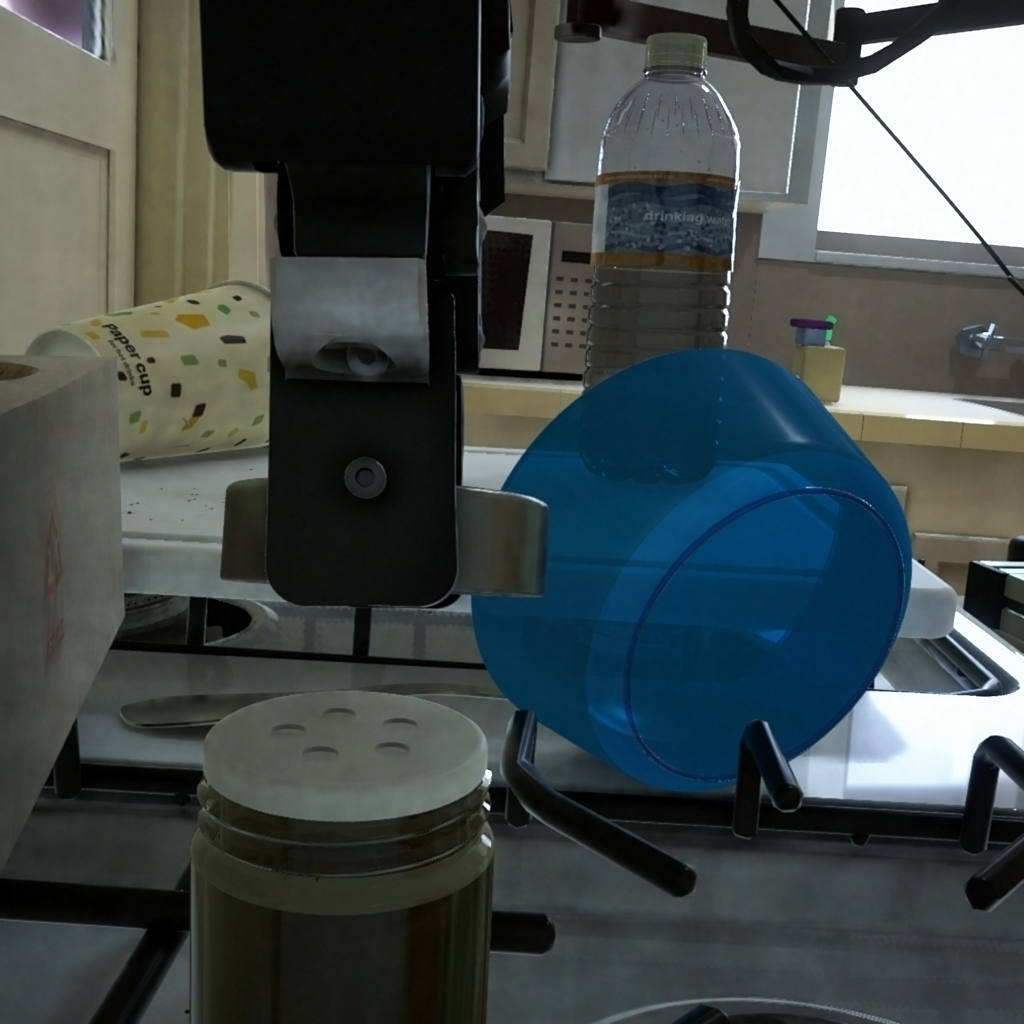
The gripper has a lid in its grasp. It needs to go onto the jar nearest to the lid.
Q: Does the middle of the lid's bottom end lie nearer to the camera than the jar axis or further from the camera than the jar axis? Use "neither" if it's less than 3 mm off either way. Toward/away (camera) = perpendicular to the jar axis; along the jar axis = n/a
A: neither

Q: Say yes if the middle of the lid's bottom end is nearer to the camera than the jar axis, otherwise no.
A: No

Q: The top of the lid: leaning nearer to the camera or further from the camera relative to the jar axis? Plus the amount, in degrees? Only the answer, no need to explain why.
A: 15° further

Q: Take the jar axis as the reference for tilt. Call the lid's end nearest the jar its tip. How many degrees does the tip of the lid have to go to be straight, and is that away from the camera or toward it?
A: 15°, away from the camera

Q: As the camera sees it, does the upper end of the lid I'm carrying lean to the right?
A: Yes

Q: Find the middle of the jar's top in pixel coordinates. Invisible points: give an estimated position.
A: (347, 733)

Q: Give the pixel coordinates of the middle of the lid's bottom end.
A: (384, 589)

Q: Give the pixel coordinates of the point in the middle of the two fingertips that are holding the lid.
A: (380, 618)

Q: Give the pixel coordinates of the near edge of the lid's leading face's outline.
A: (388, 587)

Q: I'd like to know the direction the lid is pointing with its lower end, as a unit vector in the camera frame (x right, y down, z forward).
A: [-0.05, 1.00, -0.08]

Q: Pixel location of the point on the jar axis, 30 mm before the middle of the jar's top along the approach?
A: (353, 523)

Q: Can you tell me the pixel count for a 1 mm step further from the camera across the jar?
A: 2.6

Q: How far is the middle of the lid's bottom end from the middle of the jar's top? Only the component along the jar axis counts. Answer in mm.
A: 20.5 mm

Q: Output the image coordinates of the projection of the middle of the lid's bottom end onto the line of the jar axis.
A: (351, 591)

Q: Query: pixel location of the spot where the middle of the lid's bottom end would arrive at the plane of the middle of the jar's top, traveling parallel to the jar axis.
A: (379, 729)
